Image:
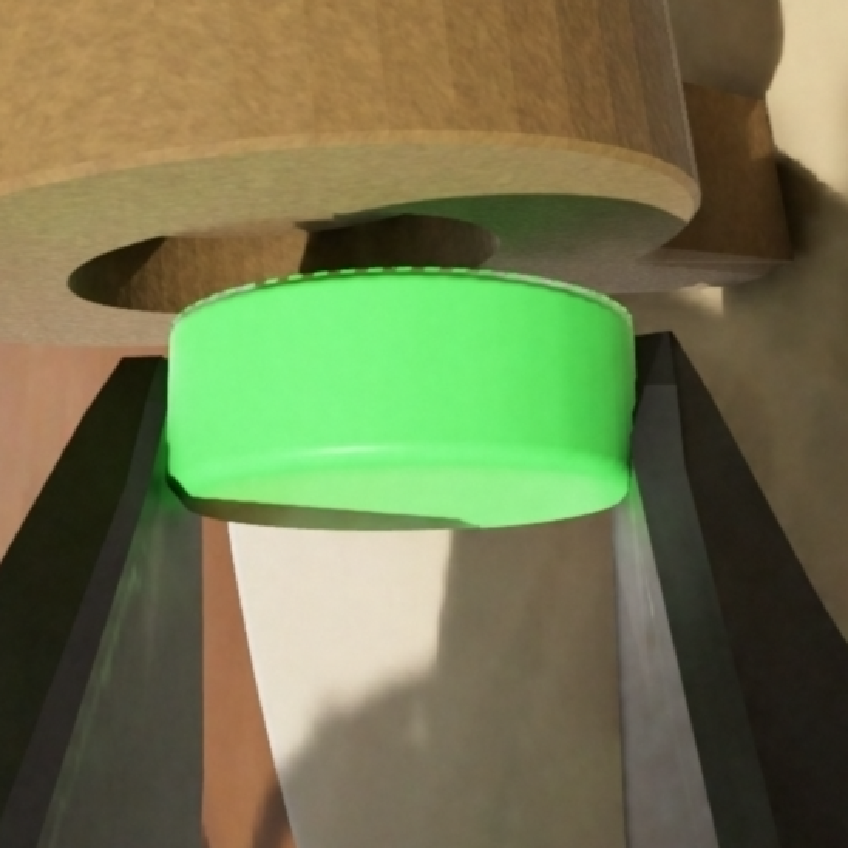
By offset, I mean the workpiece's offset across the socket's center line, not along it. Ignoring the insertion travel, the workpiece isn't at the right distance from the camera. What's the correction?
Move it farther from the camera.

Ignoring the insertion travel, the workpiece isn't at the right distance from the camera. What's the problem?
It's too close to the camera.

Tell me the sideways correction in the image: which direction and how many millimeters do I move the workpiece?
Left, 8.2 mm

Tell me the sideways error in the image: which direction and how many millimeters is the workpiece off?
Right, 8.2 mm

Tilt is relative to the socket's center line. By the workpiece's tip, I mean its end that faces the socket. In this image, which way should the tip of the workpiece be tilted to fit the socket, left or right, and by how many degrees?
Left, 6 degrees

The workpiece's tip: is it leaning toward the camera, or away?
away

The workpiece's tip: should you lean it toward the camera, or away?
toward

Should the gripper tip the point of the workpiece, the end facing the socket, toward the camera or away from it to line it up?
Toward the camera
